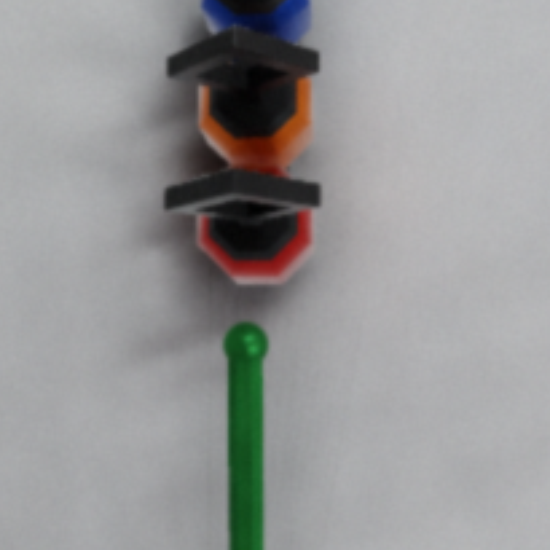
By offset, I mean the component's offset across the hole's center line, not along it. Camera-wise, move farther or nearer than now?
Farther
